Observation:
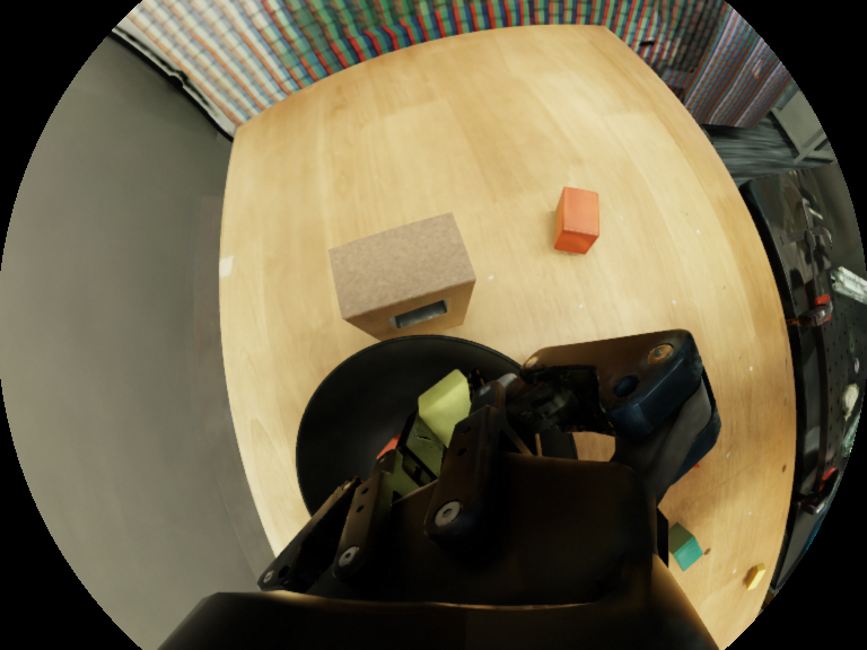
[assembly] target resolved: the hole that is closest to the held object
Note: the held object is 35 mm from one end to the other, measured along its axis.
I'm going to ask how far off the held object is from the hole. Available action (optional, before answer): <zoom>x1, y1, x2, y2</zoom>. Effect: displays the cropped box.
<zoom>330, 240, 560, 470</zoom>
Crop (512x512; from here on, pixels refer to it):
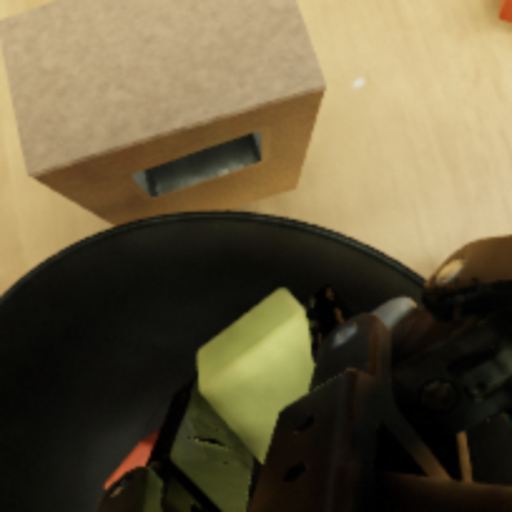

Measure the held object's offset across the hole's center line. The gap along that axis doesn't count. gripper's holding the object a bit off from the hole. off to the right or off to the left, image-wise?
to the left

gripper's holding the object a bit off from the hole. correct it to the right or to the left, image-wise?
to the right

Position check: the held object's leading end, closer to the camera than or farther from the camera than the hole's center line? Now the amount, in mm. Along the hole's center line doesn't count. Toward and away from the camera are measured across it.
Unclear from this view: somewhere between 3.0 mm closer and 8.0 mm farther. A closer look or another angle would help.

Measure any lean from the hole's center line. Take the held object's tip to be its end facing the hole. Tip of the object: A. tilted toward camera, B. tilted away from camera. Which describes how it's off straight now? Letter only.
A

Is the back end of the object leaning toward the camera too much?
No

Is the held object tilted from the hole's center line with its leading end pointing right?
no

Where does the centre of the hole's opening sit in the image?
(200, 167)

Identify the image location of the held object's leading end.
(242, 333)

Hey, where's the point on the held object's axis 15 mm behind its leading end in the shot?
(283, 380)

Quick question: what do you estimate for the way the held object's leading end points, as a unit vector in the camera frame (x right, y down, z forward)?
[-0.64, -0.77, -0.08]

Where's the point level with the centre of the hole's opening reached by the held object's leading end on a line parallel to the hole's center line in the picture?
(194, 169)

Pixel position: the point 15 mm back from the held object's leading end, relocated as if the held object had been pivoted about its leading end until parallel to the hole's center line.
(261, 396)

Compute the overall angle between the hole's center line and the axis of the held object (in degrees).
27
